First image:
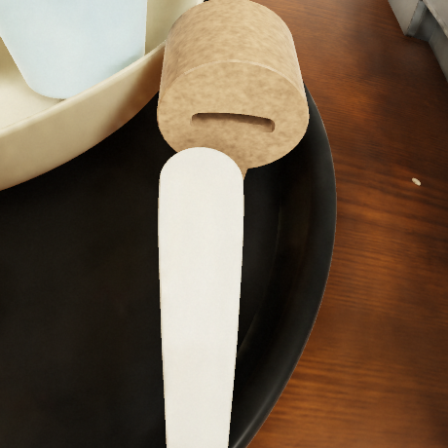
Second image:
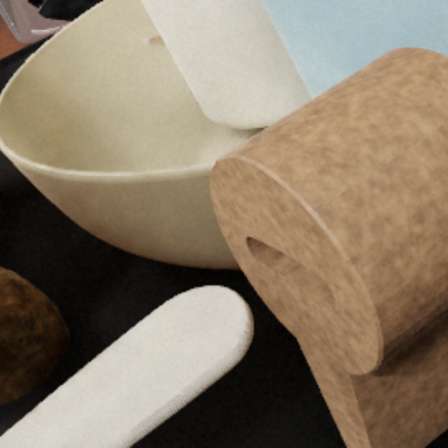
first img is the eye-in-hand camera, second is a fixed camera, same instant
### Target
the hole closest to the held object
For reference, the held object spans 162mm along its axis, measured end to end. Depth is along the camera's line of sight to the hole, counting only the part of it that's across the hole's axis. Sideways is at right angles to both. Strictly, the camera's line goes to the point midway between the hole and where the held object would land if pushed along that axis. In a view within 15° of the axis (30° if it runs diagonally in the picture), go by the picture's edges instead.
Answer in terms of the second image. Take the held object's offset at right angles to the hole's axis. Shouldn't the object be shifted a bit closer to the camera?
Yes

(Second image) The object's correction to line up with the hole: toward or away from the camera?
Toward

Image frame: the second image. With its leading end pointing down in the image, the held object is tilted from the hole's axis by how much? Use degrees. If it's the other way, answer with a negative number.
-5.1

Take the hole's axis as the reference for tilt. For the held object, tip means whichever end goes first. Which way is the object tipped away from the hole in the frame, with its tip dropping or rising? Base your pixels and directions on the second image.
rising

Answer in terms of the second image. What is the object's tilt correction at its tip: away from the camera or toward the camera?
The tip needs 3.1° away from the camera.

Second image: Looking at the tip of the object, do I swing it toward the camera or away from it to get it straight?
Away
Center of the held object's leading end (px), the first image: (202, 149)
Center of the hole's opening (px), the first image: (233, 121)
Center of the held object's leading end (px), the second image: (239, 295)
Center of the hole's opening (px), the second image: (286, 266)
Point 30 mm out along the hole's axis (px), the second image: (137, 369)
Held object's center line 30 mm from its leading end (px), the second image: (104, 408)
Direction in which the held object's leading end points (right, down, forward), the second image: [0.78, -0.58, 0.24]
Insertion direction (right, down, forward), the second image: [0.83, -0.50, 0.27]
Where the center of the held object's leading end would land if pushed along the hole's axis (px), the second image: (268, 275)
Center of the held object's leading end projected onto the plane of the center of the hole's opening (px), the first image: (202, 133)

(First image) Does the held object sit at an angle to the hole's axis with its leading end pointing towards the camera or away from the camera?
Towards
